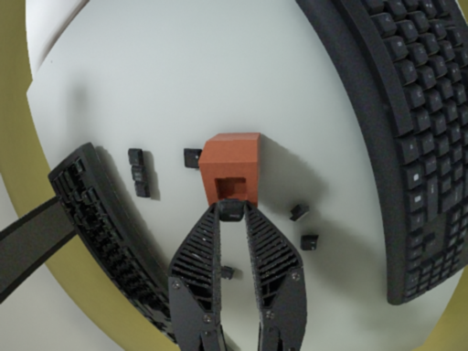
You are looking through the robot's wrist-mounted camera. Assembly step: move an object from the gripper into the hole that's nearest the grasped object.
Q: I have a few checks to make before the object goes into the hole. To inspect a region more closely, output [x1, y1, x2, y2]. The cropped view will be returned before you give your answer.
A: [180, 160, 280, 260]
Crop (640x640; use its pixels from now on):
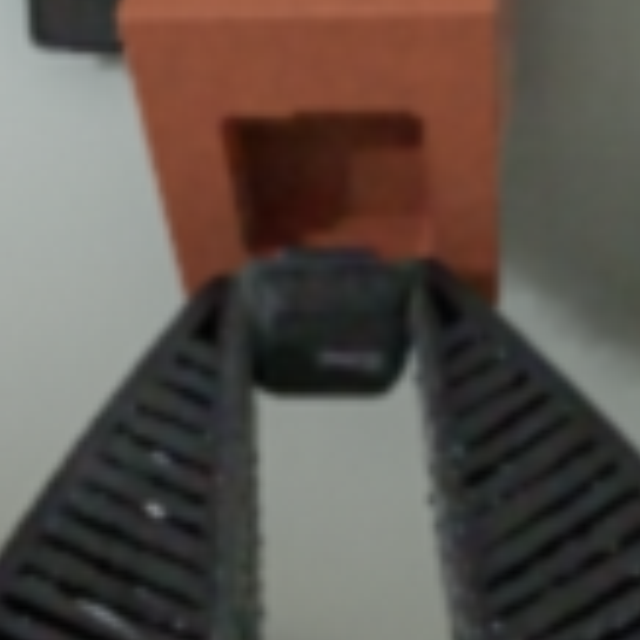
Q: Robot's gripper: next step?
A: Swing the object's rear end 8 degrees left, pivoting on its leading end. Roll it 10 degrees counterclockwise, as seen from its rear end. Move the object 1.1 mm left and 10.3 mm towards the camera. Then slide it straight in.
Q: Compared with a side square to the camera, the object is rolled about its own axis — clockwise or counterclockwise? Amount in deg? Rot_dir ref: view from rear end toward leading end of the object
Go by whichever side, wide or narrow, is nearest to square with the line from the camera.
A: 7 degrees clockwise
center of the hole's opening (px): x=328, y=189
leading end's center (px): x=326, y=280
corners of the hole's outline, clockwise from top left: x=217, y=115, x=422, y=113, x=431, y=257, x=245, y=256
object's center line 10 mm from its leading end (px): x=331, y=354
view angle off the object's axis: 48 degrees
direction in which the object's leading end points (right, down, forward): [-0.05, -0.64, 0.77]
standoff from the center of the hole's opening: 3.1 mm
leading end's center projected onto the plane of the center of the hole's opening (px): x=329, y=259
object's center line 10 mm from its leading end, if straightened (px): x=316, y=354
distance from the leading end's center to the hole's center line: 10.3 mm
